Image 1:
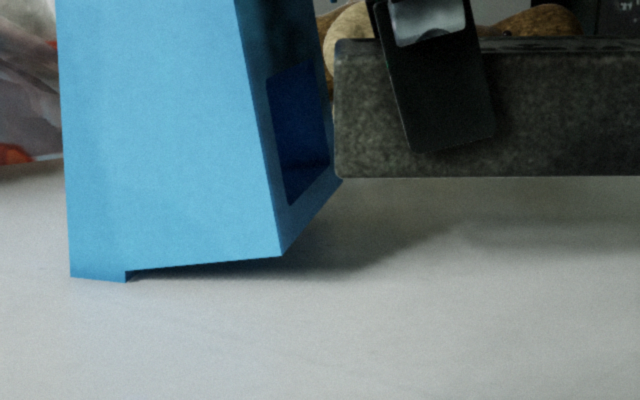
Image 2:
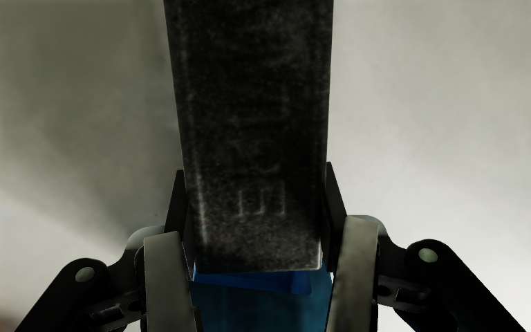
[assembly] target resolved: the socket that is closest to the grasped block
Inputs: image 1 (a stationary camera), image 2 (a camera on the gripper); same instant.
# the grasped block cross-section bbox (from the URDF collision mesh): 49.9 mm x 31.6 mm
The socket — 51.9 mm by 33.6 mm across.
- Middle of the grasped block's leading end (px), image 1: [334, 103]
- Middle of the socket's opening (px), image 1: [301, 126]
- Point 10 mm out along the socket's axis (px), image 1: [335, 121]
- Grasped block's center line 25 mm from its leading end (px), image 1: [425, 102]
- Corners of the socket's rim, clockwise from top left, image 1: [264, 79], [312, 57], [330, 163], [288, 208]
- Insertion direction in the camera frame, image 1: [-0.96, 0.11, 0.26]
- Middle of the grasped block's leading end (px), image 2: [258, 250]
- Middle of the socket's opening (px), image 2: [253, 258]
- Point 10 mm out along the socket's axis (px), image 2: [256, 243]
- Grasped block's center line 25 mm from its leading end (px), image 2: [256, 199]
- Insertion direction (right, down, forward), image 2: [-0.18, 0.83, 0.53]
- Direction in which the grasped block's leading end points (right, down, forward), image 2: [0.02, 0.92, 0.40]
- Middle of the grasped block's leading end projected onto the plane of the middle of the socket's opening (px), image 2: [254, 267]
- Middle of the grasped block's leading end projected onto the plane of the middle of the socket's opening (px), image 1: [297, 108]

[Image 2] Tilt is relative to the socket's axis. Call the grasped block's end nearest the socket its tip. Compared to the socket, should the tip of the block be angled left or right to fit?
Left.

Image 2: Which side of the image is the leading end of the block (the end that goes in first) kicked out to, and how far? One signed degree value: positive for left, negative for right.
-13°

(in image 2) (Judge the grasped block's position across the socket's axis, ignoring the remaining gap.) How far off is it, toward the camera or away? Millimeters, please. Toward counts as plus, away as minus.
+5.0 mm

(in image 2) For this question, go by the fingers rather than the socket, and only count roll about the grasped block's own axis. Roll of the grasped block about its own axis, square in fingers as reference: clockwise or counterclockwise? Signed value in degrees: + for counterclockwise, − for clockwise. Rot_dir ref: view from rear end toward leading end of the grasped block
0

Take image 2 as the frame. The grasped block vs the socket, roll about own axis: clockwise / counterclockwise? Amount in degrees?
1 deg counterclockwise

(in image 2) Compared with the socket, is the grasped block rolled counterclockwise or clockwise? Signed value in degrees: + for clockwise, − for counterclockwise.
-1

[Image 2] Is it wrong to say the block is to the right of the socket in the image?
No

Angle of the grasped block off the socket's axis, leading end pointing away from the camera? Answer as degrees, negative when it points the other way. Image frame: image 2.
-7

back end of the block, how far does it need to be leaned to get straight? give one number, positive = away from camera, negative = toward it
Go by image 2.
-7°
